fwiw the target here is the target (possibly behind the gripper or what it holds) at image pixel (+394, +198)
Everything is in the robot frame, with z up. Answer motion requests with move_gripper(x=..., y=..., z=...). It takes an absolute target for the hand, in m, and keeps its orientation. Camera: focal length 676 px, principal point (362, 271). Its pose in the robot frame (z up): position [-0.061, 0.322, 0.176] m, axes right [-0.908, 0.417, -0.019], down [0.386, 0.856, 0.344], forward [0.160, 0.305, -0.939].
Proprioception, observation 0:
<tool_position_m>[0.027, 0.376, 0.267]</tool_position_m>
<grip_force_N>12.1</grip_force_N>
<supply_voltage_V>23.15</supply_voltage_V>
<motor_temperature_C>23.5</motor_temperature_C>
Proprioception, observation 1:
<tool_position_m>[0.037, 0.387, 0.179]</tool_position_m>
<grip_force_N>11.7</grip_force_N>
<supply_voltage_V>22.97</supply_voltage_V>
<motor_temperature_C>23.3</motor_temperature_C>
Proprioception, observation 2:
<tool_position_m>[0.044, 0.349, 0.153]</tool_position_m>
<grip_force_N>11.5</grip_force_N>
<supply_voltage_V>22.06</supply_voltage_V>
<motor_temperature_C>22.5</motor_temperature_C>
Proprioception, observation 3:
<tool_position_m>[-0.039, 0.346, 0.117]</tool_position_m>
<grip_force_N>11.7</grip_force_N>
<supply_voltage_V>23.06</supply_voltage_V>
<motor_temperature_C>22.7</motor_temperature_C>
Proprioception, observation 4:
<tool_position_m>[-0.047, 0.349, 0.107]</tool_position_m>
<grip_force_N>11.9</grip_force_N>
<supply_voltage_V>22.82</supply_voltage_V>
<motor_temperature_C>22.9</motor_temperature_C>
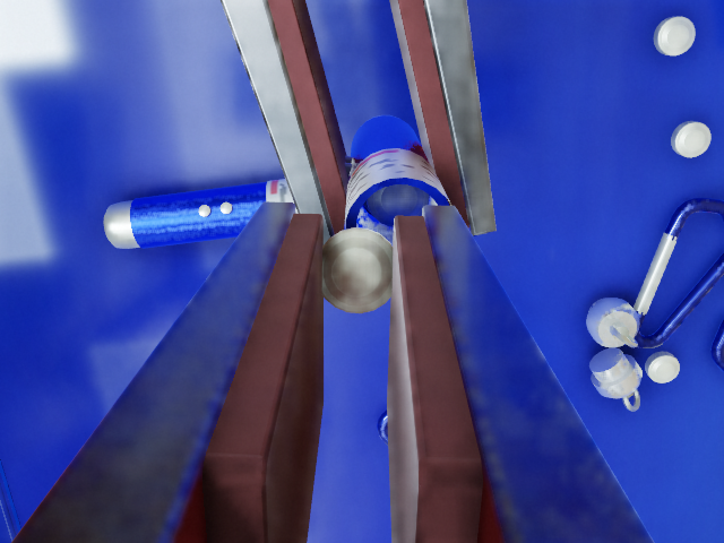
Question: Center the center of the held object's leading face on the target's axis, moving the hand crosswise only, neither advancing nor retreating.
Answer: move_gripper(x=-0.052, y=0.349, z=0.107)

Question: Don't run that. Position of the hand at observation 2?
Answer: [0.044, 0.349, 0.153]
